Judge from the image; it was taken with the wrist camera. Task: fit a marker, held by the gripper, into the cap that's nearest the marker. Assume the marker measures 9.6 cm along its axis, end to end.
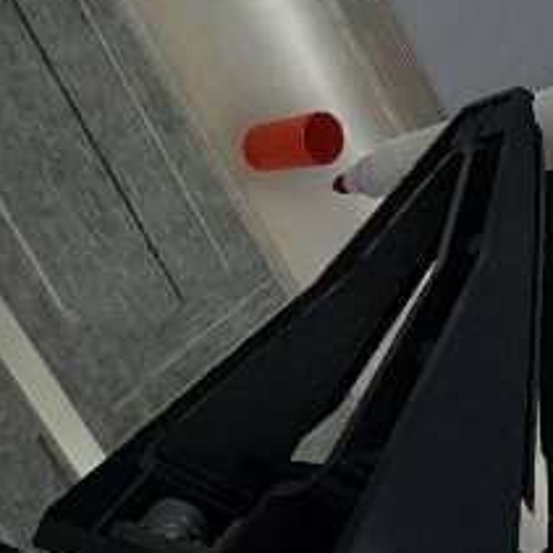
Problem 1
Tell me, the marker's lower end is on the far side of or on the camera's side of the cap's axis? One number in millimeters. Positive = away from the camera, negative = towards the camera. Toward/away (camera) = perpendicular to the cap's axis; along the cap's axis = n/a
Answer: 1

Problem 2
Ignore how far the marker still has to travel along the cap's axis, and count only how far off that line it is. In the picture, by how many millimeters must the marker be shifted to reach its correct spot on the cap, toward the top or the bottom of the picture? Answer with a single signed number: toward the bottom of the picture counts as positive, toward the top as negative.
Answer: -9 mm

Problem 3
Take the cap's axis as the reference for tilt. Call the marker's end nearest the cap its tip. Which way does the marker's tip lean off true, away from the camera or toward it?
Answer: Away

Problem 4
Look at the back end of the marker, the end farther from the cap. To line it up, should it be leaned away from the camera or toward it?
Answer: Away

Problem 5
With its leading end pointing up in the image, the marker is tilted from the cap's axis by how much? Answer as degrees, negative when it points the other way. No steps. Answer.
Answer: -6

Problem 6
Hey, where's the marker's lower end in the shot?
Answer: (334, 186)

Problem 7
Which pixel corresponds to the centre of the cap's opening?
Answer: (323, 138)

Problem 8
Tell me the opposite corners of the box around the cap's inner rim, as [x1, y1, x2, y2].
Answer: [304, 114, 342, 161]

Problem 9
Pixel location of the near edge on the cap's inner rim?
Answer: (304, 139)

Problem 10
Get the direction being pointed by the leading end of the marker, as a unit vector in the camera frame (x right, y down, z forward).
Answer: [-0.56, 0.24, 0.79]

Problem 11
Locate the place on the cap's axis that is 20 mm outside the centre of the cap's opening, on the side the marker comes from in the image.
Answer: (387, 128)

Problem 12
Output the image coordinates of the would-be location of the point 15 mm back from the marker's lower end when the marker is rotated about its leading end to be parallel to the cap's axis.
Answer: (383, 182)

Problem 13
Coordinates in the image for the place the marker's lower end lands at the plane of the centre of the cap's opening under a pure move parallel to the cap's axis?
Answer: (331, 186)
